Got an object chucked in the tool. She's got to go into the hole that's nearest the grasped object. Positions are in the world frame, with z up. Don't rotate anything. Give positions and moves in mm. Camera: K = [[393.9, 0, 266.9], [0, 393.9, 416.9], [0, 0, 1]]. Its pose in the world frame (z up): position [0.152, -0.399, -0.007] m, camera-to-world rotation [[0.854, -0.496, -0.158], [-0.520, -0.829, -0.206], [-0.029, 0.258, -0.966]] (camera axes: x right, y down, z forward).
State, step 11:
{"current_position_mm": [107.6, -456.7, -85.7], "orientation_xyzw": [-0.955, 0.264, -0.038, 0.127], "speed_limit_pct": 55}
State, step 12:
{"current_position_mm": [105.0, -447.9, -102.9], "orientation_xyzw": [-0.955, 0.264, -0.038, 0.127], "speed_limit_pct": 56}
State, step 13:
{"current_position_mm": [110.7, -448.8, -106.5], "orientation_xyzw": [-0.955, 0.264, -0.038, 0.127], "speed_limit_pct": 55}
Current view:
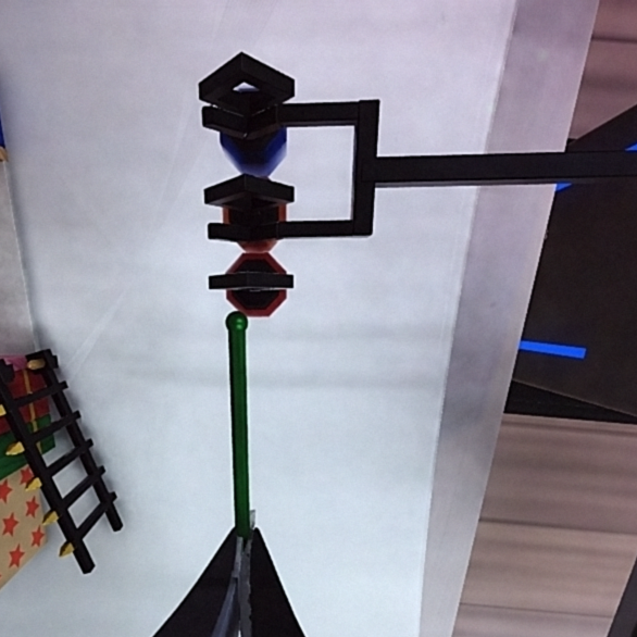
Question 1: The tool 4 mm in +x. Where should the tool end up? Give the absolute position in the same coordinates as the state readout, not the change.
[114.7, -448.8, -106.5]

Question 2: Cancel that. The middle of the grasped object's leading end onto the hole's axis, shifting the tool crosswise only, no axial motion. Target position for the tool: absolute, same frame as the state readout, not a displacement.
[113.8, -450.7, -104.8]

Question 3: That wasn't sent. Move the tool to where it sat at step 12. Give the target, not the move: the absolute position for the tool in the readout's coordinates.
[105.0, -447.9, -102.9]
